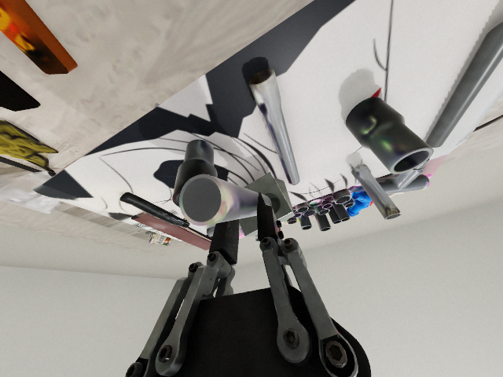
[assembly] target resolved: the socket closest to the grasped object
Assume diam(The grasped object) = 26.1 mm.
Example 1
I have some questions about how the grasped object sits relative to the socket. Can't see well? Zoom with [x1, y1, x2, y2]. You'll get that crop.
[220, 150, 320, 250]
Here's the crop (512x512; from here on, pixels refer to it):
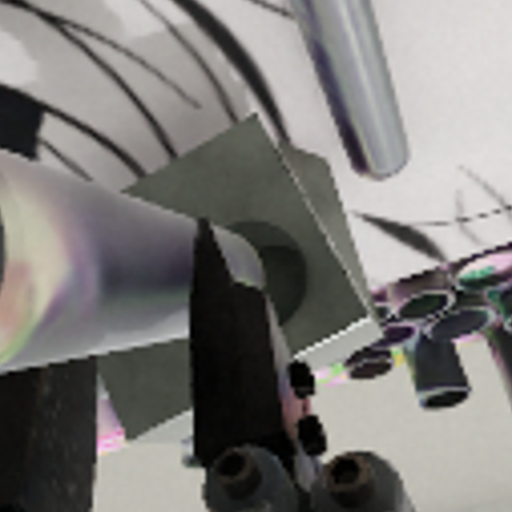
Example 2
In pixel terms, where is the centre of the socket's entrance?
[249, 277]
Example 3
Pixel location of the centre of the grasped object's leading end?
[214, 279]
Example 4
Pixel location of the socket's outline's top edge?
[247, 220]
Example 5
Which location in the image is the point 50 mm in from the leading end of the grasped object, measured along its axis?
[162, 275]
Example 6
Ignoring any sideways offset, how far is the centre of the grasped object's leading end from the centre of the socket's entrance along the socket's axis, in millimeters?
Unclear at this size: roughly 0 to 8 mm. A closer look would help.
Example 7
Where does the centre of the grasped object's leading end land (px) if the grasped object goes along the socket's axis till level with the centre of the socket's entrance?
[219, 282]
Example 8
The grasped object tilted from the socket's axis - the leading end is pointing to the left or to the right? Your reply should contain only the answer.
left
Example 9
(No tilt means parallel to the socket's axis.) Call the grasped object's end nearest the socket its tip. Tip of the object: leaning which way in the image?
Left
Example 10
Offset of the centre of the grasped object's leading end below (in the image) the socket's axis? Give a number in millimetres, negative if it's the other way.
1
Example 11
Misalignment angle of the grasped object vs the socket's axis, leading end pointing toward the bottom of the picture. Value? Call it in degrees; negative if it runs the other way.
-9
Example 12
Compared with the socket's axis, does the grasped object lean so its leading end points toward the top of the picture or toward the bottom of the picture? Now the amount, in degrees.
up, 9 degrees
